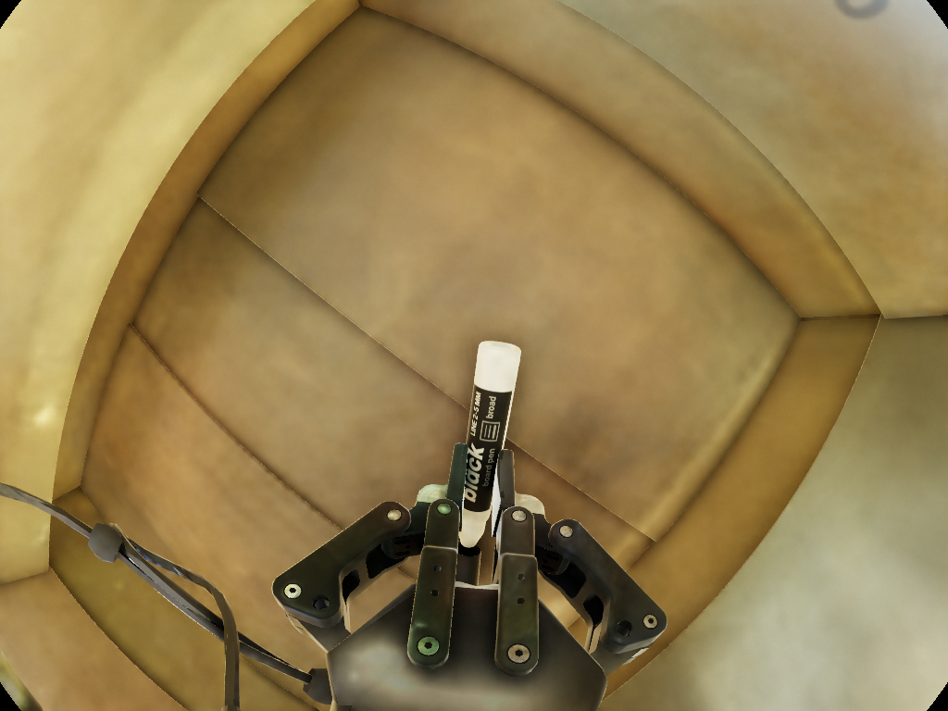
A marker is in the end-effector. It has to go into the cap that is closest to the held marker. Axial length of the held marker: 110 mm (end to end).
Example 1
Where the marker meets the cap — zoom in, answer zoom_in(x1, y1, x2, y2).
zoom_in(410, 450, 550, 590)
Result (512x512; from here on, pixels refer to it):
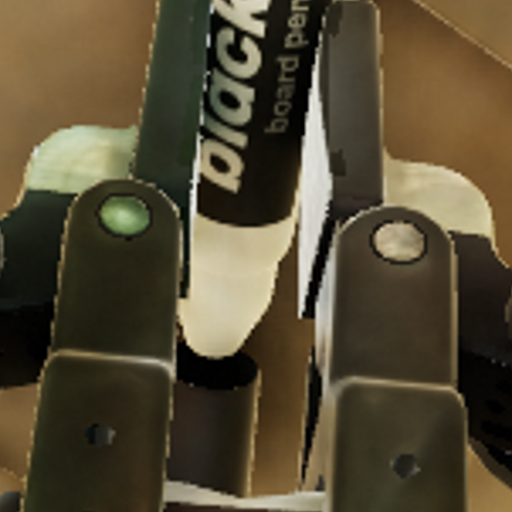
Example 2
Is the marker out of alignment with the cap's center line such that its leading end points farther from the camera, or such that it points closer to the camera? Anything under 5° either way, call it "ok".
farther
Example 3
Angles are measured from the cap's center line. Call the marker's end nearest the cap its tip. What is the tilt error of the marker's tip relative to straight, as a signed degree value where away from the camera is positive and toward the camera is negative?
+13.8°
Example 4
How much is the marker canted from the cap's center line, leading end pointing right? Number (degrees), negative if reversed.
-0.1
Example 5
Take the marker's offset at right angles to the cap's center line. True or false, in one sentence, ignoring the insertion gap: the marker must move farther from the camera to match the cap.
False, it must not move farther from the camera.
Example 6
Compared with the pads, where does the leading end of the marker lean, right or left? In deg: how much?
left, 1.2°
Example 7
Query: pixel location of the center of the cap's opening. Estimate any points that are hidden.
(208, 366)
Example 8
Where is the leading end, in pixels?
(213, 339)
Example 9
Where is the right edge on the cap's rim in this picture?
(258, 374)
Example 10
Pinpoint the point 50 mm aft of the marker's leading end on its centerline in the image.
(260, 60)
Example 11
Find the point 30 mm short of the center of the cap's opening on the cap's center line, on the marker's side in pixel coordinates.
(239, 186)
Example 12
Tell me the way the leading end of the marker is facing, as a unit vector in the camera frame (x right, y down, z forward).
[-0.13, 0.96, 0.25]
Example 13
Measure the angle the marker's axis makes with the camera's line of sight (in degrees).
48.5°
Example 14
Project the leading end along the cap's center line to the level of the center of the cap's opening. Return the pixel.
(209, 359)
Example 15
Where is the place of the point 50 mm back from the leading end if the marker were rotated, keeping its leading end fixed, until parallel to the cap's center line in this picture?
(265, 26)
